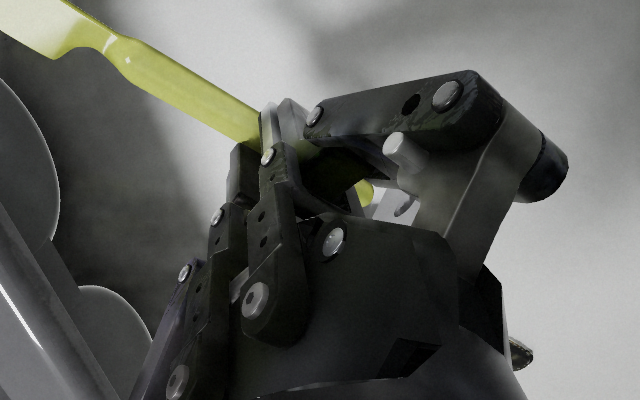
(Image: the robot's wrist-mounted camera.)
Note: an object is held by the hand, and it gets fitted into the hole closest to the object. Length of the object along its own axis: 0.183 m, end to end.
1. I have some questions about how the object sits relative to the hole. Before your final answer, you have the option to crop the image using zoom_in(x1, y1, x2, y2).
zoom_in(340, 170, 440, 270)
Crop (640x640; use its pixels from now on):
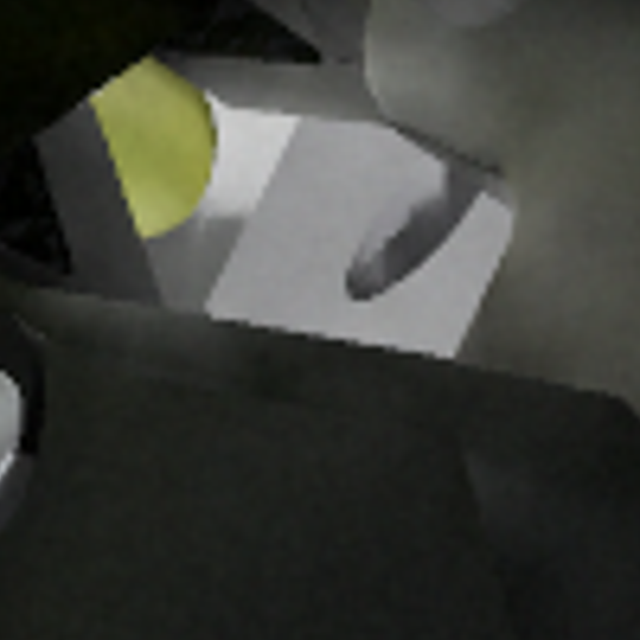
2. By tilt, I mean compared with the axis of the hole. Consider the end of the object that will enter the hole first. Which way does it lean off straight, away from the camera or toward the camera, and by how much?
Away from the camera, 4°
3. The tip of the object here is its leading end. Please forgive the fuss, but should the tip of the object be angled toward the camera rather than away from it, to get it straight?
Yes
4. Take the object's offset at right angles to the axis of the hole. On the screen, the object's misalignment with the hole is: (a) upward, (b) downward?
(b) downward
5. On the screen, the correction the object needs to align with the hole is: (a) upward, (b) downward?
(a) upward
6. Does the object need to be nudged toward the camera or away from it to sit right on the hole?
Toward it
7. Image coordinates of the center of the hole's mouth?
(424, 207)
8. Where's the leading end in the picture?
(178, 184)
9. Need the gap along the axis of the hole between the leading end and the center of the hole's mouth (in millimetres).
14.4
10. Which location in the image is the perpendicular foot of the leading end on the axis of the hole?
(254, 109)
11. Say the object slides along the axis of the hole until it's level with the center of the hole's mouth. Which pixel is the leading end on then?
(347, 278)
